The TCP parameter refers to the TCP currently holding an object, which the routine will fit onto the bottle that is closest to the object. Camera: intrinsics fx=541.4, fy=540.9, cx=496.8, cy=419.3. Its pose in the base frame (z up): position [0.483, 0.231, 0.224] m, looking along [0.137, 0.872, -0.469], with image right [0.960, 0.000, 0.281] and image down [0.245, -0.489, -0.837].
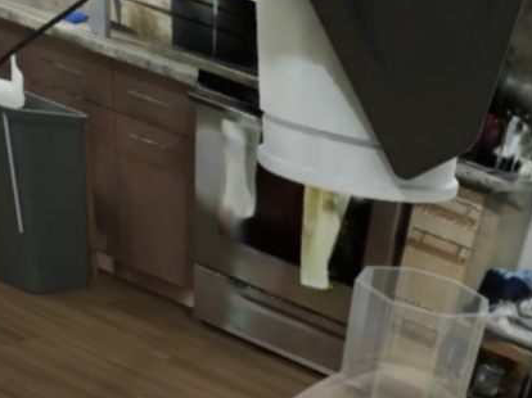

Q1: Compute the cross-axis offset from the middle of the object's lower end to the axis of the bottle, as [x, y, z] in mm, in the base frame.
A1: [14.5, 1.2, 0.0]
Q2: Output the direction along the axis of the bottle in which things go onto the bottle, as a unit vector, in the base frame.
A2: [0.00, 0.00, -1.00]
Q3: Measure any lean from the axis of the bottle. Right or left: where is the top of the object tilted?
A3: left
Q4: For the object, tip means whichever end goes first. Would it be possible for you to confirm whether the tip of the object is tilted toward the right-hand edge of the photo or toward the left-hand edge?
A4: It is tilted toward the right-hand edge.
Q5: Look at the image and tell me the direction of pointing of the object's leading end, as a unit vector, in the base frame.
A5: [0.09, 0.05, -0.99]
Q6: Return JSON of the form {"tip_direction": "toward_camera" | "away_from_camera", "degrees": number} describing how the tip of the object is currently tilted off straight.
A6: {"tip_direction": "away_from_camera", "degrees": 2}
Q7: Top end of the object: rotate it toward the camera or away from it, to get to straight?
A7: Away
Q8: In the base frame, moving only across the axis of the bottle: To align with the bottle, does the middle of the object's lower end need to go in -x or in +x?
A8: +x
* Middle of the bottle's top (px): (426, 289)
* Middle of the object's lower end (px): (362, 176)
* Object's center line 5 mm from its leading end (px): (364, 143)
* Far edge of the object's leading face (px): (370, 161)
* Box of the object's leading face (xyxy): [257, 152, 456, 203]
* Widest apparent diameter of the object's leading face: 201 px
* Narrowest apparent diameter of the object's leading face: 38 px
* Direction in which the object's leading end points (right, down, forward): [-0.19, 0.83, 0.53]
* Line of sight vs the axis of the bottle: 73 degrees
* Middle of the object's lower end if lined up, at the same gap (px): (447, 201)
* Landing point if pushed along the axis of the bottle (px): (347, 269)
